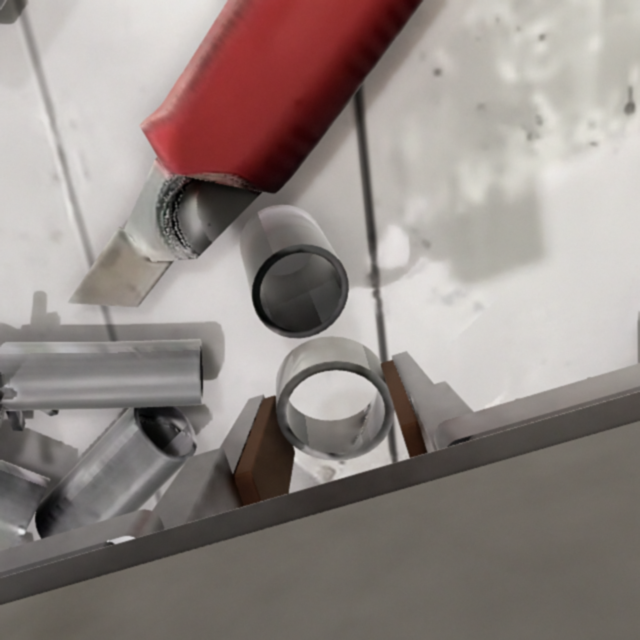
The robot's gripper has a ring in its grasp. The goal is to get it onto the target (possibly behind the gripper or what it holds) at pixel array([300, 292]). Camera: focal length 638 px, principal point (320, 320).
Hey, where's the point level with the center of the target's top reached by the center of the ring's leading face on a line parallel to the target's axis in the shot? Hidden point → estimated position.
(322, 352)

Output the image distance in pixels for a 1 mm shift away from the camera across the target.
3.7

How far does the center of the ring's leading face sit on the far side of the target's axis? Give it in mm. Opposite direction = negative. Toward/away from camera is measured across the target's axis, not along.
18.2

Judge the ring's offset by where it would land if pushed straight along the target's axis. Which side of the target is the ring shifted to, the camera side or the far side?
The far side, 18.2 mm.

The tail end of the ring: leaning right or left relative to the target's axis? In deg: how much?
4° left

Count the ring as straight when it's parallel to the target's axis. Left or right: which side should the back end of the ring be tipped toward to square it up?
Right

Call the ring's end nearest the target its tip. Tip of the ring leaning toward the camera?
No

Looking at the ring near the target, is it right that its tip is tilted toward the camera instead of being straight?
No

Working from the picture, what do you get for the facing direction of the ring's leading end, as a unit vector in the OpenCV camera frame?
[-0.05, -0.35, 0.94]

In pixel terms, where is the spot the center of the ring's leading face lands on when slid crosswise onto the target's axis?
(307, 317)

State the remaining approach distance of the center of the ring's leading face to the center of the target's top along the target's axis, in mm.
16.5 mm

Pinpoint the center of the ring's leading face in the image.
(331, 382)

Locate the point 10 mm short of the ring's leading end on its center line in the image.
(334, 401)

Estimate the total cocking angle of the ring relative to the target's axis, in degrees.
5
